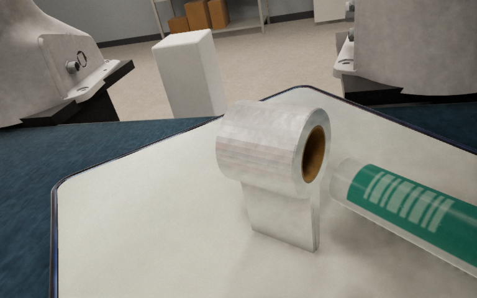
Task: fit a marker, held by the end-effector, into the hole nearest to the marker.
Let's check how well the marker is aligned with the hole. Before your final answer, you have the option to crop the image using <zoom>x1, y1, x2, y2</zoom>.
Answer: <zoom>197, 18, 477, 298</zoom>
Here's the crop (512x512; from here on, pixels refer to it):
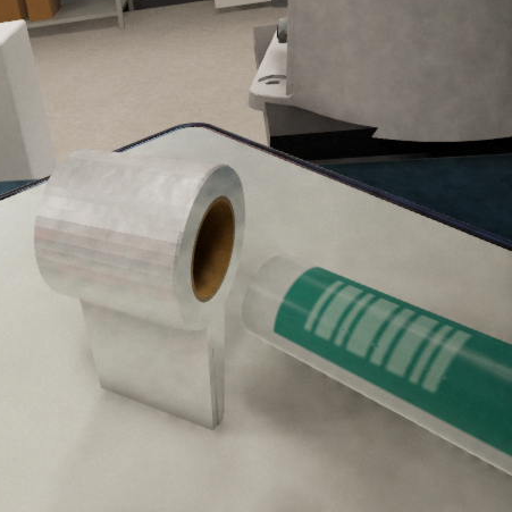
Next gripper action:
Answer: Tilt the marker's tail end 11.0° up in the image and 14.1° farther from the camera, pivoting on its leading end. Shift the marker 6 mm up in the image and 4 mm closer to the camera. Then slide it straight in.
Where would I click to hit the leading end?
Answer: (268, 293)
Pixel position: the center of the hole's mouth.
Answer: (214, 249)
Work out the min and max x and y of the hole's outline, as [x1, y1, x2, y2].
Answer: [193, 201, 233, 297]
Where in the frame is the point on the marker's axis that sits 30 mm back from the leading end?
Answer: (427, 368)
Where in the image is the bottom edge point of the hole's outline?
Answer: (203, 297)
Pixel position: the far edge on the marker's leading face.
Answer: (288, 298)
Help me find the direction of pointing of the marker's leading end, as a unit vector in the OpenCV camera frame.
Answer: [-0.60, -0.33, 0.73]
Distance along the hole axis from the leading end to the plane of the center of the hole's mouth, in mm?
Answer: 11 mm
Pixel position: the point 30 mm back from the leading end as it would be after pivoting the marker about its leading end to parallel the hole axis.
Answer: (447, 334)
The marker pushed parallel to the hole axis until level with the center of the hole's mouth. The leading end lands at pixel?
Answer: (214, 281)
